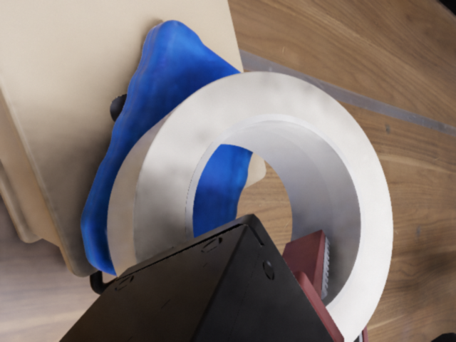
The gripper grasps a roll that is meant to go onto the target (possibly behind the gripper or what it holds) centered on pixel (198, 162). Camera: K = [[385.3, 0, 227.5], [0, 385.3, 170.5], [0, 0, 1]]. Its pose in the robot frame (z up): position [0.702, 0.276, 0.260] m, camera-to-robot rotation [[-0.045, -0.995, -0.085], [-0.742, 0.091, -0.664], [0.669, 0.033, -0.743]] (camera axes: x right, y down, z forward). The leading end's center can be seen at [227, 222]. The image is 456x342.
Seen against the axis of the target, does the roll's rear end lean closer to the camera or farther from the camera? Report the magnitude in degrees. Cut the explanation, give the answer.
closer, 16°
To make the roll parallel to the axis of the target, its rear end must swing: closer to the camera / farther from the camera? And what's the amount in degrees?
farther, 16°
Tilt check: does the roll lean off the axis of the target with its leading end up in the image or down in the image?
down
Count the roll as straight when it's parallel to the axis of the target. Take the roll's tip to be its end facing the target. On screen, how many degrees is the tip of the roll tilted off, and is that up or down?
7°, down
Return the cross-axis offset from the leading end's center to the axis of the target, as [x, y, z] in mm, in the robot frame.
[29.1, -4.0, 0.0]
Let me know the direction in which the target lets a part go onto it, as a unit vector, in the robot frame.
[0.00, 0.00, -1.00]
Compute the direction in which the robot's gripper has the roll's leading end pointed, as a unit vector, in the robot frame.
[-0.18, -0.24, -0.95]
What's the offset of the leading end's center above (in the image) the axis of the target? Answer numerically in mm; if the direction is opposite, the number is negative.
-29.3
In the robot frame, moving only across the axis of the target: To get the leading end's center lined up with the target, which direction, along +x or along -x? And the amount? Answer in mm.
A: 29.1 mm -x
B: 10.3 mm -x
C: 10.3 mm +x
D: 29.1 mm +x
D
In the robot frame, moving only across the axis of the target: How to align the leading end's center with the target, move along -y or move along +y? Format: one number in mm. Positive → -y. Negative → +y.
4.0
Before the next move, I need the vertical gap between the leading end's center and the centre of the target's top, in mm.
26.6 mm
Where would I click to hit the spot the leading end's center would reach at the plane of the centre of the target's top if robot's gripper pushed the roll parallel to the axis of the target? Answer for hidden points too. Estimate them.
[195, 215]
